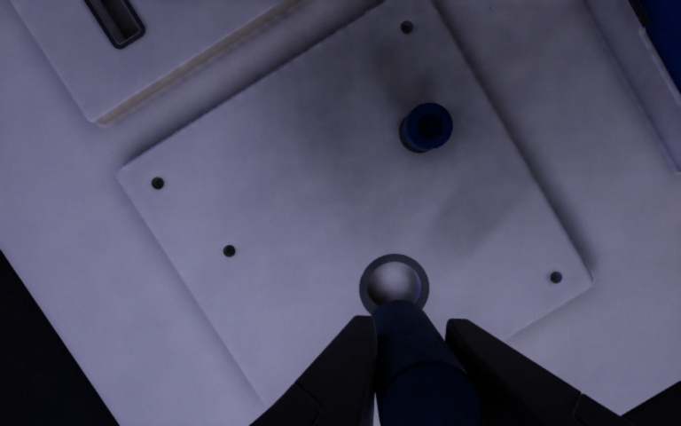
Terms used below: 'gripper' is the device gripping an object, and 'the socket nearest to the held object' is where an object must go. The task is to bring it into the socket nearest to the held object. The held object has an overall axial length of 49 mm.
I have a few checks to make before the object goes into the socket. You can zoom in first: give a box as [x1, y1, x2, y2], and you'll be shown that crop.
[240, 196, 470, 426]
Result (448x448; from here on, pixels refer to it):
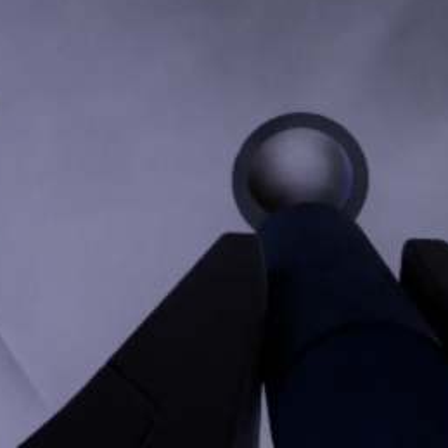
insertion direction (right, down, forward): [-0.01, -0.07, 1.00]
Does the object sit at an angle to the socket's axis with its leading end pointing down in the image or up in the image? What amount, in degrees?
down, 3 deg
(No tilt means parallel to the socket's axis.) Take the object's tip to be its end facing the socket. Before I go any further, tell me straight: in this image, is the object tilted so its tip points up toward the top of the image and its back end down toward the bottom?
No
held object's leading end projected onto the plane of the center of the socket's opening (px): (283, 201)
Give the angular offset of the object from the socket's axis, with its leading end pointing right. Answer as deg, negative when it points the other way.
1
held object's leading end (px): (309, 263)
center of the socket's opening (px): (300, 180)
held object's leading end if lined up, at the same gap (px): (330, 236)
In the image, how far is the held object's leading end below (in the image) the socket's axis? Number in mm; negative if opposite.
3
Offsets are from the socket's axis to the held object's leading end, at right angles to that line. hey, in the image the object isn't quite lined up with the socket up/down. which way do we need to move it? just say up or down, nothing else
up
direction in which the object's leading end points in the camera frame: [0.01, -0.02, 1.00]
